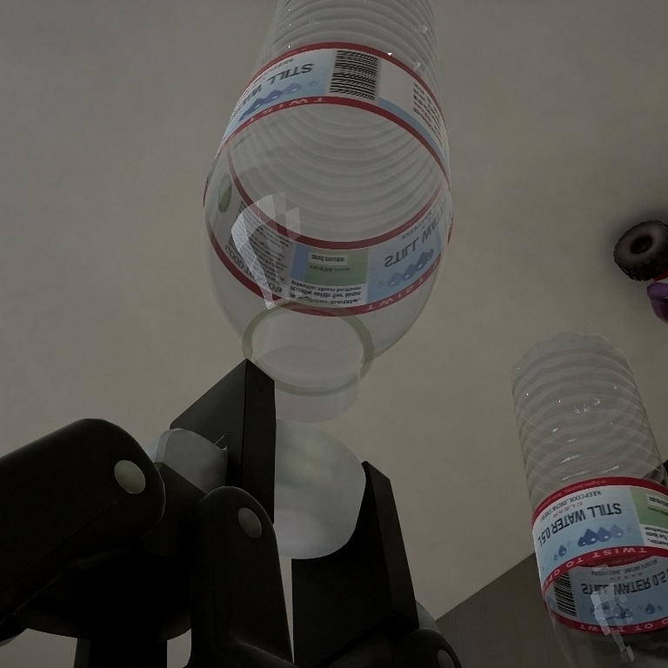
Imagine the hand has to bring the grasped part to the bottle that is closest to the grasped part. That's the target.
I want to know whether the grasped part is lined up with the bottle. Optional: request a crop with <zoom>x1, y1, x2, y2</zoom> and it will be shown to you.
<zoom>110, 210, 420, 520</zoom>
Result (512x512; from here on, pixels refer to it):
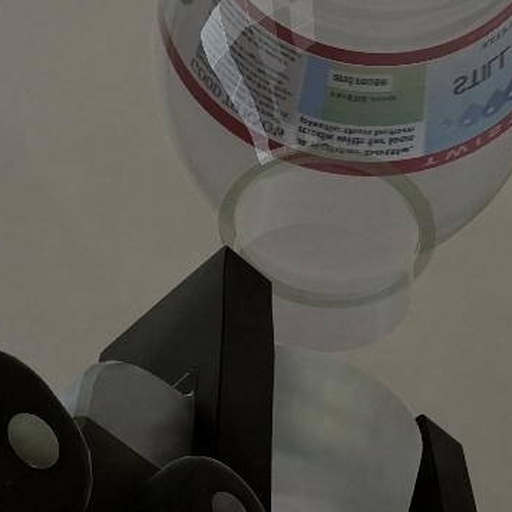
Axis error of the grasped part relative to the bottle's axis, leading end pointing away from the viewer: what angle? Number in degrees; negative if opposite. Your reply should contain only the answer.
-2
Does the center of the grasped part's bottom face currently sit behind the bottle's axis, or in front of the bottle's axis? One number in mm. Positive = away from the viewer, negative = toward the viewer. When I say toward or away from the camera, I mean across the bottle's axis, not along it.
+4.2
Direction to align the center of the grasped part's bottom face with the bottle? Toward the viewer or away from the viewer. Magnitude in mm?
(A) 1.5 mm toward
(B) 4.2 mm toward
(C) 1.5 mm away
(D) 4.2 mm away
B
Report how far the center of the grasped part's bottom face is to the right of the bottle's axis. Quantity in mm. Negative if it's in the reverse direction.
-0.3
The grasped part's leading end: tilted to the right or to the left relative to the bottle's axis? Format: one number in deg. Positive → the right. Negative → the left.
+7
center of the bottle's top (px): (319, 291)
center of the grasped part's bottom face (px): (299, 424)
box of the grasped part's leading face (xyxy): [178, 341, 422, 497]
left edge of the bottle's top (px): (226, 279)
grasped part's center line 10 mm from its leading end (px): (277, 499)
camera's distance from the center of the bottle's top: 14.8 cm
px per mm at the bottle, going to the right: 8.3
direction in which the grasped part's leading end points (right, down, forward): [0.19, -0.68, 0.71]
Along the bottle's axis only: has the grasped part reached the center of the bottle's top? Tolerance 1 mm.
no
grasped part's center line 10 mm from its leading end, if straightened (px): (289, 499)
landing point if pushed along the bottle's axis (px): (313, 313)
